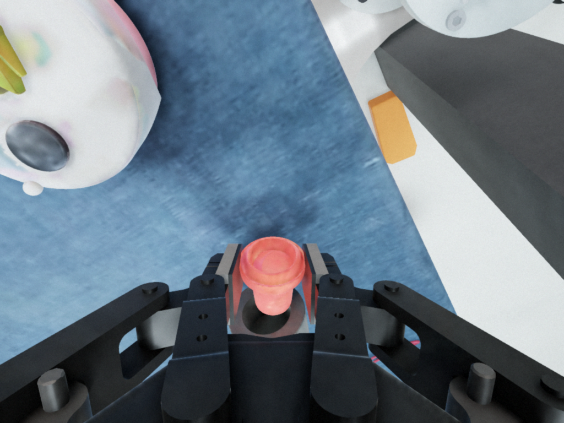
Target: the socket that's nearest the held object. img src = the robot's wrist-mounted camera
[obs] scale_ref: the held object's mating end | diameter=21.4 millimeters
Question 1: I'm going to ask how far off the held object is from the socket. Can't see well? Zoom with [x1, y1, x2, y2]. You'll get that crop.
[180, 230, 320, 370]
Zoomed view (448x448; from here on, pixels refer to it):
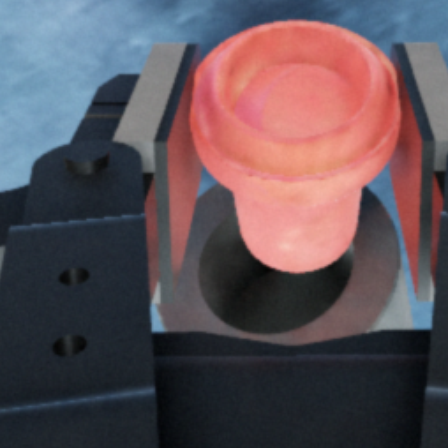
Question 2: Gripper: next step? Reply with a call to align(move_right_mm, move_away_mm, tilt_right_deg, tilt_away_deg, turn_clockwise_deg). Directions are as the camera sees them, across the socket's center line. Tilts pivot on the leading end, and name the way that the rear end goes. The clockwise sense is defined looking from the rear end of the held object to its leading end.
align(-5.1, -2.5, -8, 2, 0)
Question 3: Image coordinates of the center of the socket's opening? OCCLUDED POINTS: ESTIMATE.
(275, 260)
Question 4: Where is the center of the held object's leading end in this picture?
(298, 226)
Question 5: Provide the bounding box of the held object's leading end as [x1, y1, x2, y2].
[241, 180, 355, 277]
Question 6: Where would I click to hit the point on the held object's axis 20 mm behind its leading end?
(296, 148)
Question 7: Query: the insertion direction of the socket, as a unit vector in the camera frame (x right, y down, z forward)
[0.15, 0.76, 0.63]
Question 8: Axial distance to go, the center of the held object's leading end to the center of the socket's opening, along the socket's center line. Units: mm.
3 mm
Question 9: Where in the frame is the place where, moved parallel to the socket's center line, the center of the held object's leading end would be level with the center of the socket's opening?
(301, 238)
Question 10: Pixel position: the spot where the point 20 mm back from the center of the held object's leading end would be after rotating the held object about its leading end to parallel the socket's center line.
(276, 150)
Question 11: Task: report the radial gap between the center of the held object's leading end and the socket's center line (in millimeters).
6
